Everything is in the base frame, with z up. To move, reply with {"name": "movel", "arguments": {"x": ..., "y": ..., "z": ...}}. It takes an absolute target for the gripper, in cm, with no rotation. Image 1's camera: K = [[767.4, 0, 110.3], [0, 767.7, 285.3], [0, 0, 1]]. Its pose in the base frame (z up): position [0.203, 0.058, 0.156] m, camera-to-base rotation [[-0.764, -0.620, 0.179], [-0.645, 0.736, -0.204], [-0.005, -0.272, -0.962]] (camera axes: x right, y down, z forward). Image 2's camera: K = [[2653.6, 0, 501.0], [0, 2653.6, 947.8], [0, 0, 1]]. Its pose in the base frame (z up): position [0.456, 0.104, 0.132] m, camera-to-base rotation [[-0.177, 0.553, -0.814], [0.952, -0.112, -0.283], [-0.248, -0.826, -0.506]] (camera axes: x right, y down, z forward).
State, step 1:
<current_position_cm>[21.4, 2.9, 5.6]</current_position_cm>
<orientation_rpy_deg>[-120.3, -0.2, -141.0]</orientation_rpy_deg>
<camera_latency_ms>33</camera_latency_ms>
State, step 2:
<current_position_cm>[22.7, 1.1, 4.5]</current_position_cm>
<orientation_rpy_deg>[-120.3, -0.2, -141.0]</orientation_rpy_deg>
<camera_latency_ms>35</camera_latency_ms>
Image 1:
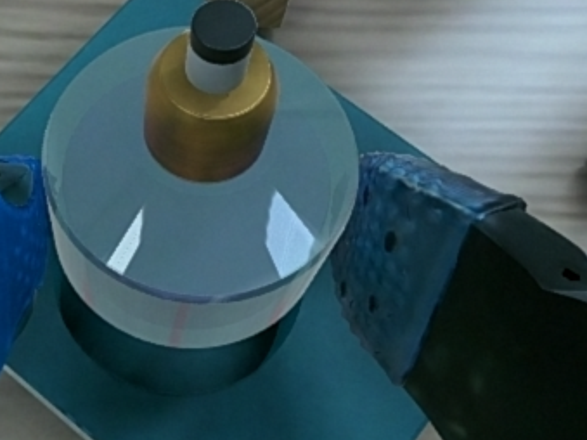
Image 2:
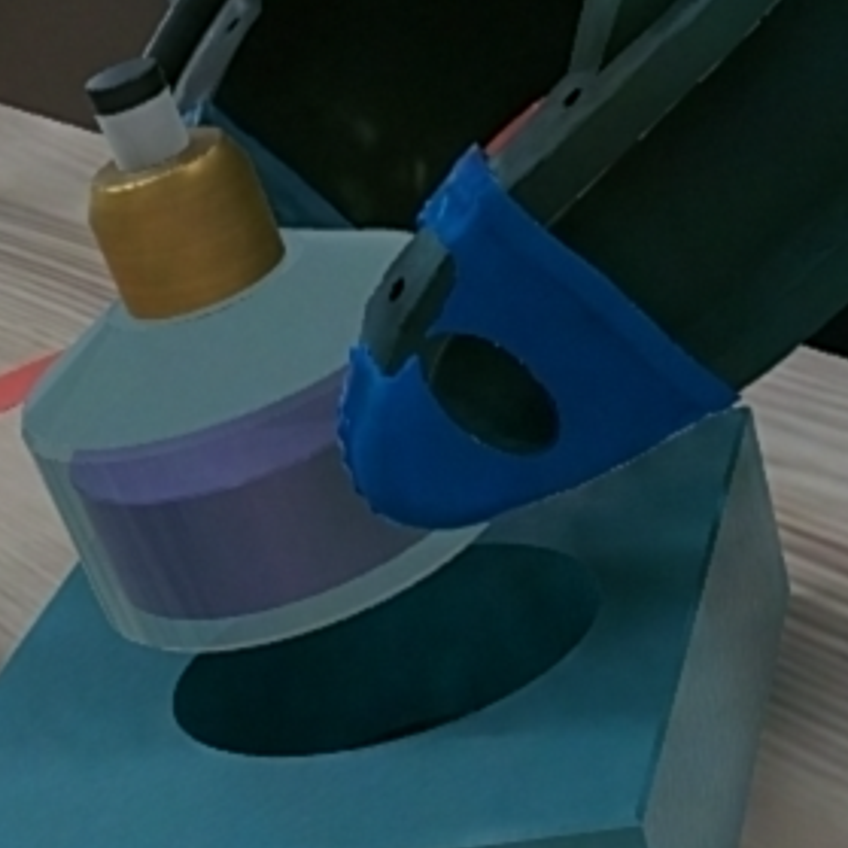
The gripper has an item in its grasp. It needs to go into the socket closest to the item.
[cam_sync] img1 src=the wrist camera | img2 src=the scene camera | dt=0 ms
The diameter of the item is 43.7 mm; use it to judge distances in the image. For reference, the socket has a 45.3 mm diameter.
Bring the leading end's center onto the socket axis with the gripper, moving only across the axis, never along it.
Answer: {"name": "movel", "arguments": {"x": 22.5, "y": 1.4, "z": 4.5}}
